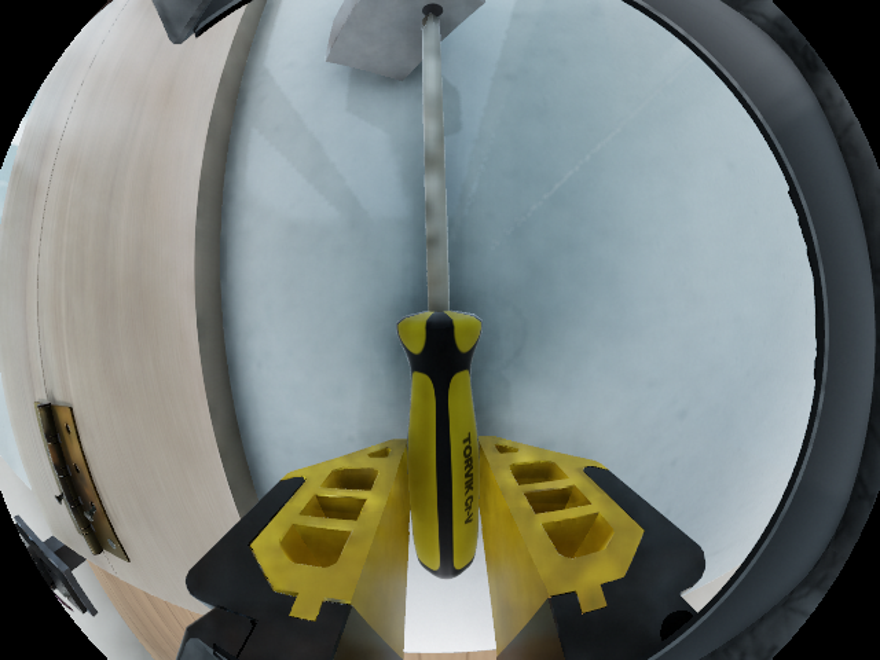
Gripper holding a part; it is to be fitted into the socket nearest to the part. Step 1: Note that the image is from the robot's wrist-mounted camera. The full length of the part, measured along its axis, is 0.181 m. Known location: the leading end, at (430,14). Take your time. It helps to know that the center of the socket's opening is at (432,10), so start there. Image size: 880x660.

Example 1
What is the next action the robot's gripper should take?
Swing the part's rear end 6.4 degrees toward the viewer, pivoting on its leading end. Shift the part 1 mm to the right. Then slide it straight in.

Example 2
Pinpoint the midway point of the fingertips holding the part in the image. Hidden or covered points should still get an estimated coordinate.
(442,451)

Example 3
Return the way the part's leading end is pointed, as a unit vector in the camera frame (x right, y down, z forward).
[-0.03, -0.99, -0.16]

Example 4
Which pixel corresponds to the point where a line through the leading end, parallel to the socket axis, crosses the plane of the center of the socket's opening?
(430,10)

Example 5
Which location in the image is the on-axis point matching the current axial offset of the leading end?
(432,13)
